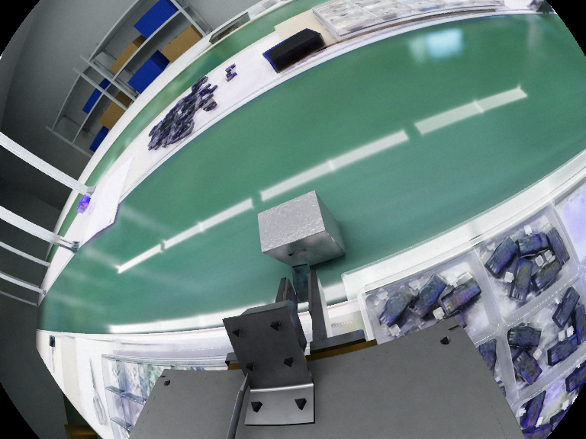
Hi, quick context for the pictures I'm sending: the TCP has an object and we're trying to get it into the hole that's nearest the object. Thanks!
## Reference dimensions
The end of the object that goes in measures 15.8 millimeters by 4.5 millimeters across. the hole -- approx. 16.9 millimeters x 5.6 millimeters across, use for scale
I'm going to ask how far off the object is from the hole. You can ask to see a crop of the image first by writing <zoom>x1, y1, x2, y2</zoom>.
<zoom>250, 240, 350, 340</zoom>
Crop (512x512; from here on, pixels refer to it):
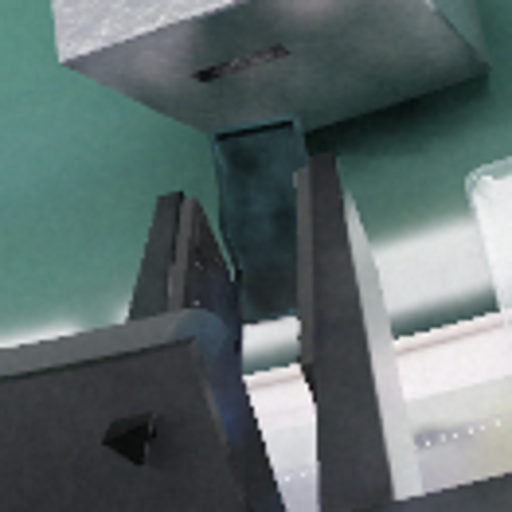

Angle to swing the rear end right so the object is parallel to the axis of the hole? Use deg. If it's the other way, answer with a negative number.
-1

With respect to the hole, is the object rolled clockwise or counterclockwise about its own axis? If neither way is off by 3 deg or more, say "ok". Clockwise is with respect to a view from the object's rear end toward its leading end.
clockwise

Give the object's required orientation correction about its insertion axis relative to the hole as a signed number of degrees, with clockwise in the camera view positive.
-22°

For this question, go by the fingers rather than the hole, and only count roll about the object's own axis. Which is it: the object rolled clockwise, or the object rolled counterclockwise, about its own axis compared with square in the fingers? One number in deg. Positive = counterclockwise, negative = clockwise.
-13
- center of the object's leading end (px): (253, 125)
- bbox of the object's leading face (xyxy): [207, 112, 298, 138]
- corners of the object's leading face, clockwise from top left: (207, 129), (298, 112), (298, 121), (209, 138)
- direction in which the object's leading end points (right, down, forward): [-0.17, -0.85, 0.50]
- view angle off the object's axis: 71 deg
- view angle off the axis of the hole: 69 deg
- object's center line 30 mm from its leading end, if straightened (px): (286, 301)
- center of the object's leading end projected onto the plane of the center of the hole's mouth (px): (242, 67)
